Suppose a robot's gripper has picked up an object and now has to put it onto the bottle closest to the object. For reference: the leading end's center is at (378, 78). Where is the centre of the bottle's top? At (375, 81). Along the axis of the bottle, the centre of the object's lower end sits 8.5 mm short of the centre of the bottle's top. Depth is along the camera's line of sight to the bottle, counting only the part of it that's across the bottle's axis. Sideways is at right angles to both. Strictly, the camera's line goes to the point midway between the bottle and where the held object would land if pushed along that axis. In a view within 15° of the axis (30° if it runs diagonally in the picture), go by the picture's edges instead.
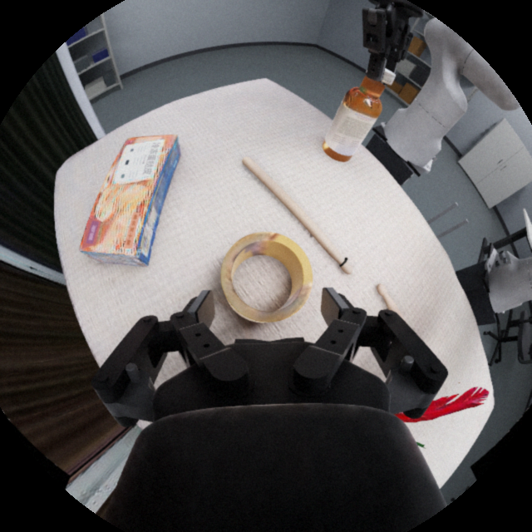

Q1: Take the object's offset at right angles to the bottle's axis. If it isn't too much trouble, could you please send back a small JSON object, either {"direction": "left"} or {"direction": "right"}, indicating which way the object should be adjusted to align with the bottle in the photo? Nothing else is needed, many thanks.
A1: {"direction": "left"}

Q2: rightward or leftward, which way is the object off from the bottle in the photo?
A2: rightward

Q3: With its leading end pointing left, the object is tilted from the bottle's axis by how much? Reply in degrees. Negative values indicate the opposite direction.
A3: -3.9

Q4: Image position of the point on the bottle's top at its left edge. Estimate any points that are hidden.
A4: (364, 75)

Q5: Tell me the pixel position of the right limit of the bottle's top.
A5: (385, 87)

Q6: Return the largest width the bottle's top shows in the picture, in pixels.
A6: 23 px

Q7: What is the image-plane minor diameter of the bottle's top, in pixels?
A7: 4 px

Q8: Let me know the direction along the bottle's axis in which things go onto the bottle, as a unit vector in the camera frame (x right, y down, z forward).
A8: [-0.13, 0.28, 0.95]

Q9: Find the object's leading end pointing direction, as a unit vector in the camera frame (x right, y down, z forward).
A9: [-0.09, 0.34, 0.94]

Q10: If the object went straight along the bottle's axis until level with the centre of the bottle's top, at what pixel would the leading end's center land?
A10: (376, 82)
